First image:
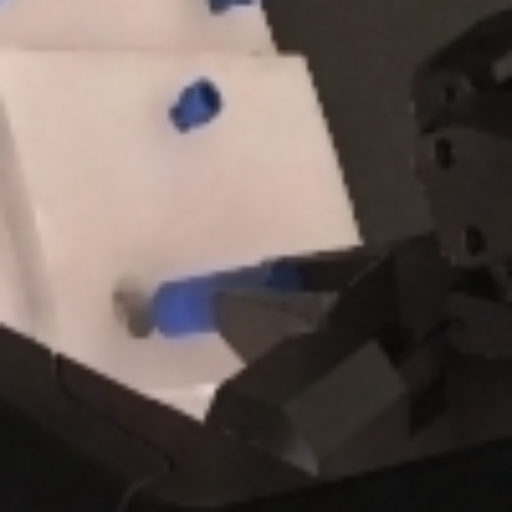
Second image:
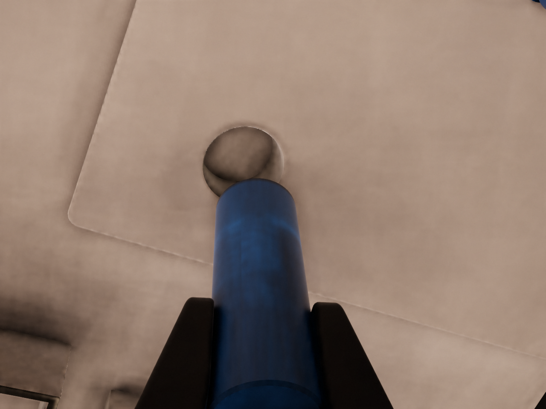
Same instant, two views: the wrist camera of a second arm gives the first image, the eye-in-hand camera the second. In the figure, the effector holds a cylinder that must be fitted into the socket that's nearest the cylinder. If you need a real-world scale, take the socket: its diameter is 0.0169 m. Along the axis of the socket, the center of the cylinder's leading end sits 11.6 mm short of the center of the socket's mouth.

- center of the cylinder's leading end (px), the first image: x=170, y=310
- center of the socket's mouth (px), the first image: x=135, y=308
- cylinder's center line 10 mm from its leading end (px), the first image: x=192, y=306
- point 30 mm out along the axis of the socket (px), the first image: x=199, y=272
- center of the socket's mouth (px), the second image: x=243, y=166
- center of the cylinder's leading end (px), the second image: x=255, y=210
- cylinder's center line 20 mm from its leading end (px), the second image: x=259, y=277
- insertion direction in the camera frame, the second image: [-0.17, -0.39, 0.90]
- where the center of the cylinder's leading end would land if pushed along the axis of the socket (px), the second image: x=248, y=189
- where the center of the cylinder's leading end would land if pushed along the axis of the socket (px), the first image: x=145, y=323

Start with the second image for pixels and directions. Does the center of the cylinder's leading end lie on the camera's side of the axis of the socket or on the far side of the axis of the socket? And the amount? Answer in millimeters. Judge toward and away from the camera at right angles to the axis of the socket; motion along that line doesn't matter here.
5.3 mm to the far side

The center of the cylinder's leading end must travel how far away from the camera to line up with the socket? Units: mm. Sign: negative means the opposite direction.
-5.3

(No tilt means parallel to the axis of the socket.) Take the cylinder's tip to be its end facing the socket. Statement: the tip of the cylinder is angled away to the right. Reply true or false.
true

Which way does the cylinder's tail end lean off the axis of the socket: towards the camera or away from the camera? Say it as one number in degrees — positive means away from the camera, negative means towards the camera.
9

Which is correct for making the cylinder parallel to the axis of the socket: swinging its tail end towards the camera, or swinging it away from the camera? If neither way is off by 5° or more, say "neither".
towards

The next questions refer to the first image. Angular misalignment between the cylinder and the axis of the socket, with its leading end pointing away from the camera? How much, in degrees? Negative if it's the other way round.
5

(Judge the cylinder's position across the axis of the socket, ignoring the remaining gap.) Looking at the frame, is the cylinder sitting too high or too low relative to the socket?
Too low
